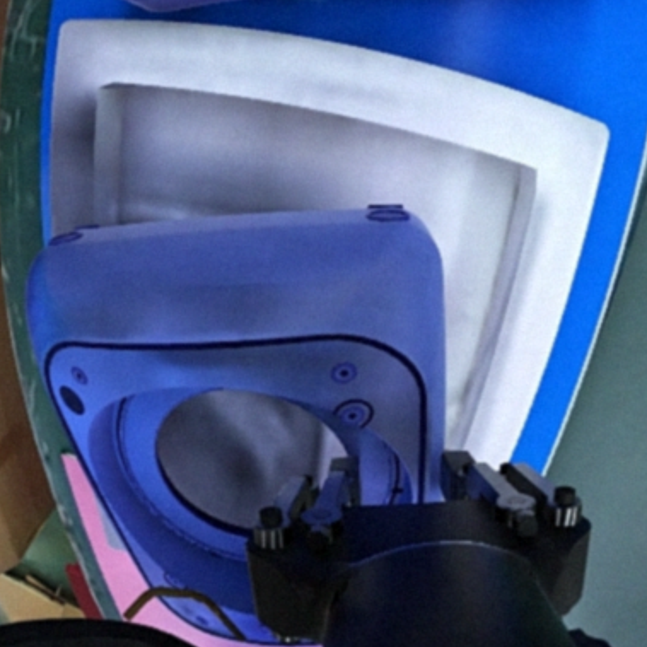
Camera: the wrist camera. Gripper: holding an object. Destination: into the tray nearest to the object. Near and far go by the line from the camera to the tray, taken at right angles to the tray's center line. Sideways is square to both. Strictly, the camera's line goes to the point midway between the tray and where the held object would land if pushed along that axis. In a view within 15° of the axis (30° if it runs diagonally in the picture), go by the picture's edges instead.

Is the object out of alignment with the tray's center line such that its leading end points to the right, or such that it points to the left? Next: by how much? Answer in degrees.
3.0 degrees left

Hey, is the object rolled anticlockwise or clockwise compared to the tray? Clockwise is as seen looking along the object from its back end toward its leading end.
anticlockwise

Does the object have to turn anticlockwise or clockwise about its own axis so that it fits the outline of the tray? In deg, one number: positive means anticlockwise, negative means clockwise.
-11.3

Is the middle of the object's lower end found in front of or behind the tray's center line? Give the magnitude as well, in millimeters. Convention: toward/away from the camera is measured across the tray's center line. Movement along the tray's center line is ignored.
20.7 mm behind

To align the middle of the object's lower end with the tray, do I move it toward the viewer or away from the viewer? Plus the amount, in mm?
20.7 mm toward

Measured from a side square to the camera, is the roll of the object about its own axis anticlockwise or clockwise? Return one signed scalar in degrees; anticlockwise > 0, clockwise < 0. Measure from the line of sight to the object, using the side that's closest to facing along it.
20.3

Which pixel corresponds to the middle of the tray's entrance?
(276, 395)

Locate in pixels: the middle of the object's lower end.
(260, 447)

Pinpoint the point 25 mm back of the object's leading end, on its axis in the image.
(252, 482)

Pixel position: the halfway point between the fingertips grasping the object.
(395, 454)

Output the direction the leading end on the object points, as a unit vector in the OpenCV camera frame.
[-0.07, -0.43, 0.90]

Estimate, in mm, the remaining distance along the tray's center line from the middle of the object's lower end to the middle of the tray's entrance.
18.0 mm

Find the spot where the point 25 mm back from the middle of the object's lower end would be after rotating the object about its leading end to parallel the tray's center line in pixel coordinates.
(249, 481)

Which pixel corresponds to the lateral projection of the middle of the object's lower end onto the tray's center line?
(269, 416)

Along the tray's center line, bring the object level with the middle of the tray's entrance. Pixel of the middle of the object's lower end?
(267, 426)
